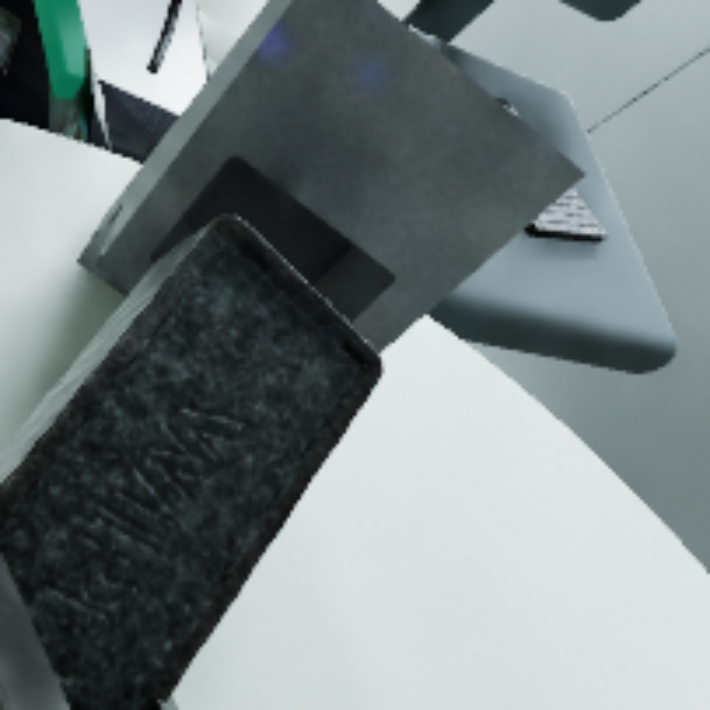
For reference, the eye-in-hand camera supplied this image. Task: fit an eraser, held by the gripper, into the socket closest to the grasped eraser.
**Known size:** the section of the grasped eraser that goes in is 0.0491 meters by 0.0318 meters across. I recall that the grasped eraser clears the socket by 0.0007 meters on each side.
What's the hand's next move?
Swing the eraser's tail end 32 deg right and 27 deg toward the camera, pivoting on its leading end. Twist it 5 deg counterclockwise, as seen from its tail end. Then slide it straight in.
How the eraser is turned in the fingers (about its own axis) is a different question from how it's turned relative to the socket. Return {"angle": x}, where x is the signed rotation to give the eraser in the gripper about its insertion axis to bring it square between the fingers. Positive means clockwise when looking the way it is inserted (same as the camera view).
{"angle": -3}
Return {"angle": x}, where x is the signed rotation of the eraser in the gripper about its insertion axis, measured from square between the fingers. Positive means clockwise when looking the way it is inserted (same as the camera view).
{"angle": 3}
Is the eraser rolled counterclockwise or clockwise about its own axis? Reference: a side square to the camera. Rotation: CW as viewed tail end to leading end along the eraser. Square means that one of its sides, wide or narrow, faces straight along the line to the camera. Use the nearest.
clockwise
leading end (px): [271, 302]
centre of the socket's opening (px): [269, 268]
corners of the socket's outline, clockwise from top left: [233, 151], [399, 278], [301, 369], [147, 259]
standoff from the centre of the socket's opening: 19.4 mm
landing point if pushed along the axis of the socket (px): [270, 267]
